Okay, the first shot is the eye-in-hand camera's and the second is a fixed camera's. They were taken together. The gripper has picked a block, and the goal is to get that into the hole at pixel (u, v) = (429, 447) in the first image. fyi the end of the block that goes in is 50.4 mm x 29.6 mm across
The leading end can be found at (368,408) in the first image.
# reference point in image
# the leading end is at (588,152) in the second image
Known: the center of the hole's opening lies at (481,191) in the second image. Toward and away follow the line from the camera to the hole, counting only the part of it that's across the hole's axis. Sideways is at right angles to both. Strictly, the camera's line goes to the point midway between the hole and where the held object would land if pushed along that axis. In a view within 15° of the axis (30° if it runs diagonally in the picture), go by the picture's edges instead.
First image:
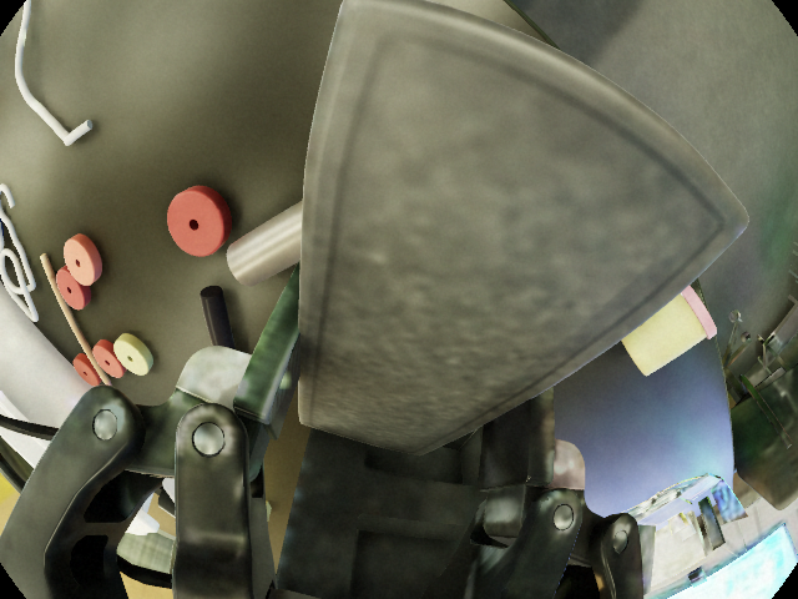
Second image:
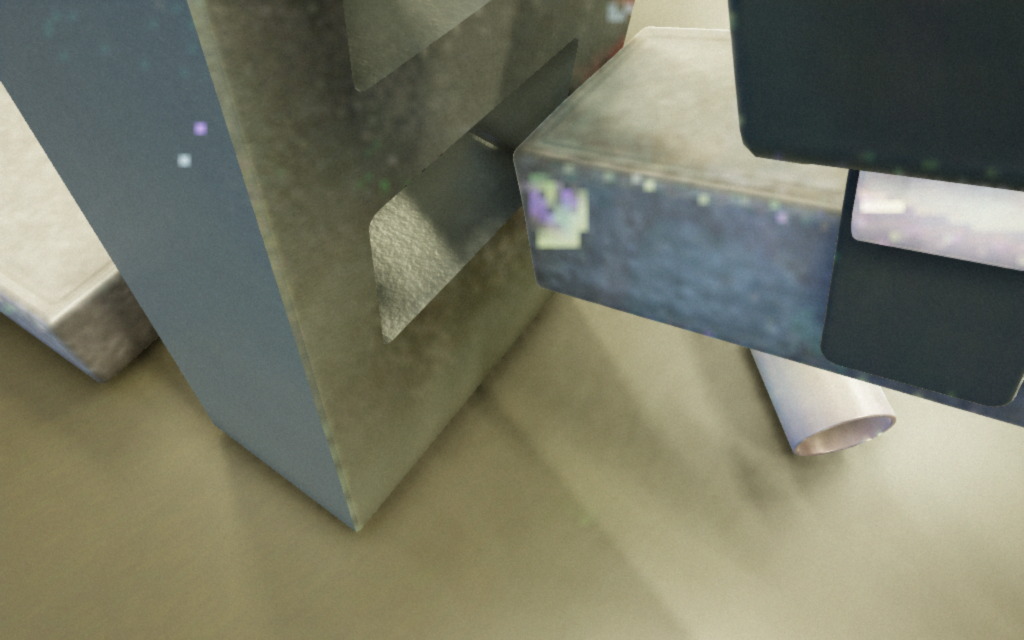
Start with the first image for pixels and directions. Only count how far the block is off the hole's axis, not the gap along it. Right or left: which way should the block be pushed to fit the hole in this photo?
It should be pushed to the right.
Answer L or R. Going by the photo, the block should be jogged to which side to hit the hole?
R
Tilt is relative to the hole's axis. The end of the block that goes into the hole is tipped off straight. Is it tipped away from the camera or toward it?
away
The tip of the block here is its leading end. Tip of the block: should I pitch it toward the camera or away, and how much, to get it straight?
Toward, 19°
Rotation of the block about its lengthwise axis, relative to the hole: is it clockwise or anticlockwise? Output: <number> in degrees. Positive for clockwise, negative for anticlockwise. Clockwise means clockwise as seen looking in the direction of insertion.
+2
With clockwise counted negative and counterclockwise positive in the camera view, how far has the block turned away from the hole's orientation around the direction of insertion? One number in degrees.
-2°
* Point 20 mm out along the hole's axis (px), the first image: (449,420)
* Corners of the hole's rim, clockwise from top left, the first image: (371,404), (479,427), (487,487), (363,468)
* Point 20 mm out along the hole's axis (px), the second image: (586,250)
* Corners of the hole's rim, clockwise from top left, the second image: (367,219), (580,31), (553,173), (383,350)
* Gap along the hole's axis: 5 mm
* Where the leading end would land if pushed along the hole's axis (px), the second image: (564,139)
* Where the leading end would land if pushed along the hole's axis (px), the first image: (364,416)
